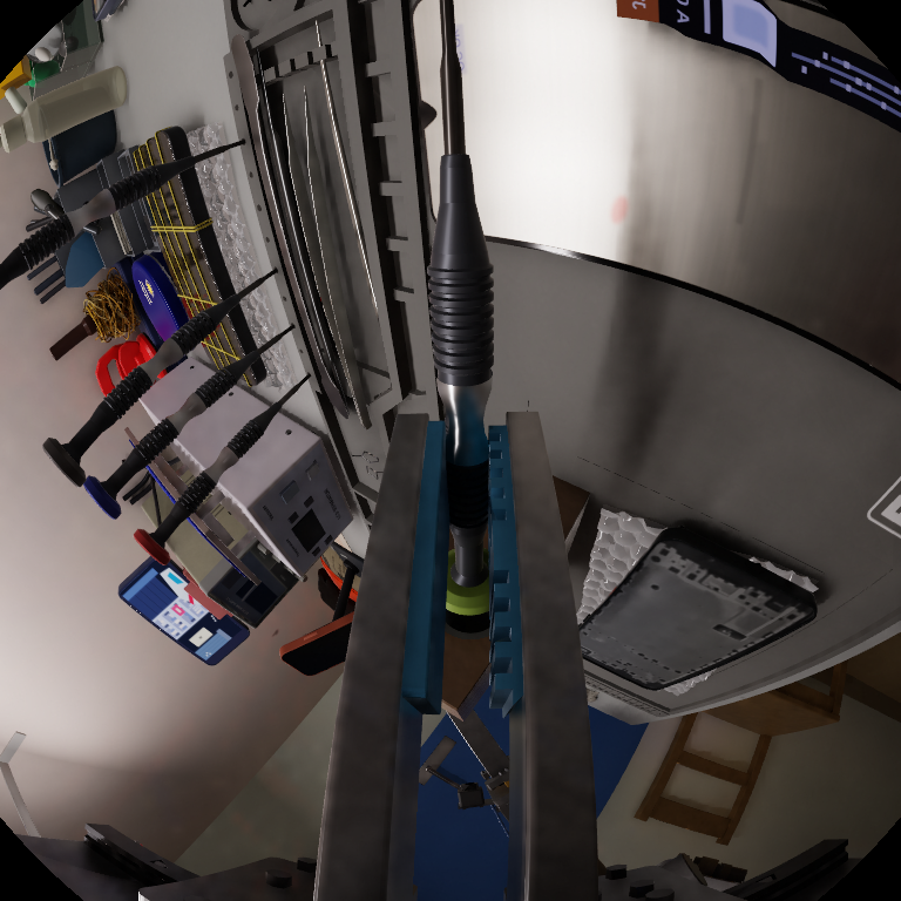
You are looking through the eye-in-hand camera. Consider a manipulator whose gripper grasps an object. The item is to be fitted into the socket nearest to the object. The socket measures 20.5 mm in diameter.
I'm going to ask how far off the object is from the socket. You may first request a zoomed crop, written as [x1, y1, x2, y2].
[290, 300, 760, 770]
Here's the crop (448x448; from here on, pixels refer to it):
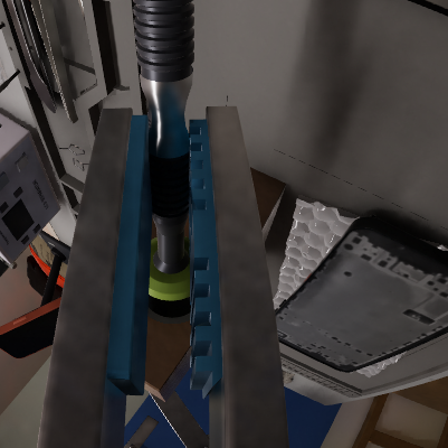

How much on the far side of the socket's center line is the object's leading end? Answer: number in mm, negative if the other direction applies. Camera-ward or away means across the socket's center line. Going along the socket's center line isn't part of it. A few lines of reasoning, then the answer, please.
Leading end at (171, 271), socket at (172, 288)
Gap along the axis ≈ 23.0 mm
Pushed straight in, it lands at (173, 298)
Its miss has a component of 10.1 px to the near side
Scale that way ≈ 2.83 px/mm
Offset = 10.1 / 2.83 = 3.6 mm
=> -3.6

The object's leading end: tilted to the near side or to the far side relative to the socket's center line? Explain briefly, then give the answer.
If it were straight, the object would be seen about 23° from end-on
It's seen about 34° from end-on
Its back end leans 34 - 23 = 11° to the far side, so its leading end points to the near side
=> Near side

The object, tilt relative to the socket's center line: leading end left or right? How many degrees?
Left, 1 deg
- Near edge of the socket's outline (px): (174, 317)
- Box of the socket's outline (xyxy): [141, 260, 204, 317]
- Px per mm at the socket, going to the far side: 2.8
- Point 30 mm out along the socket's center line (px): (170, 248)
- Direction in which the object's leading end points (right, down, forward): [0.05, 0.80, 0.60]
